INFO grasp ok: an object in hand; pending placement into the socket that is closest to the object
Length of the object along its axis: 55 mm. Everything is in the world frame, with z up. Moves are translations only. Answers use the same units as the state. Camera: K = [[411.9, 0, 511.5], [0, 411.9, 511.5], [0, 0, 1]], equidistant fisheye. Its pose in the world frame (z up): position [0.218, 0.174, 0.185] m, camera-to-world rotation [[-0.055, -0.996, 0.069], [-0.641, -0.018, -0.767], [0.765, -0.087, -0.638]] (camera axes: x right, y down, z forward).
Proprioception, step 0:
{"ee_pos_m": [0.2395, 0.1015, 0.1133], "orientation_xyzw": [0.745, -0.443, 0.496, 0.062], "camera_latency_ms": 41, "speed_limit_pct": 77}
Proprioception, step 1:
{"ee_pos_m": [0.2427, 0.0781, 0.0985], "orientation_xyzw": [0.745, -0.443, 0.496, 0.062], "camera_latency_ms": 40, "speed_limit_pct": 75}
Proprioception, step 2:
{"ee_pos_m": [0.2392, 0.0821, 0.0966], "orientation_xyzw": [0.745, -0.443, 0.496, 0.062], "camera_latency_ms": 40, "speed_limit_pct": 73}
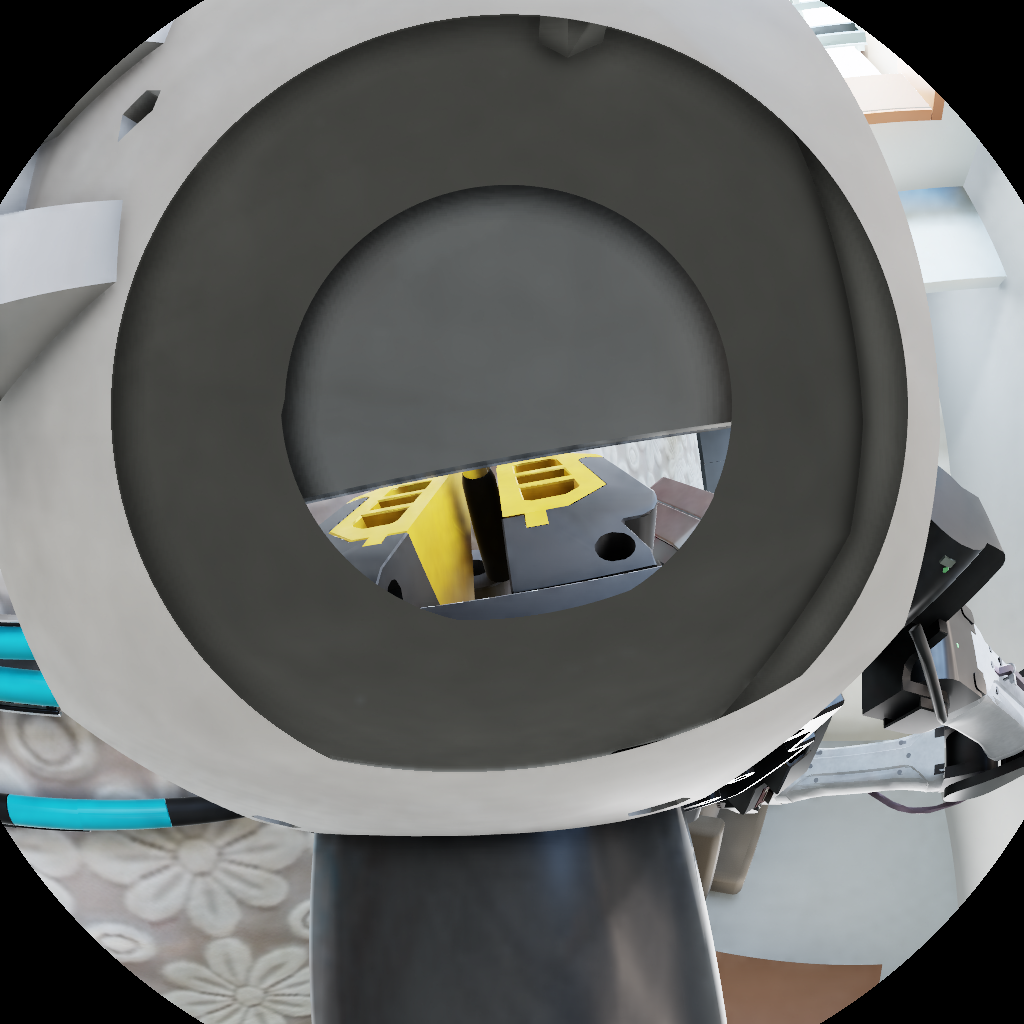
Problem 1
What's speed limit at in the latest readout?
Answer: 73%
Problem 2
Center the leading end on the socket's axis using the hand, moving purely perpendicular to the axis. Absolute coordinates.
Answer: [0.2420, 0.0838, 0.0849]
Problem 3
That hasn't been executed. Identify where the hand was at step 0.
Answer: [0.2395, 0.1015, 0.1133]
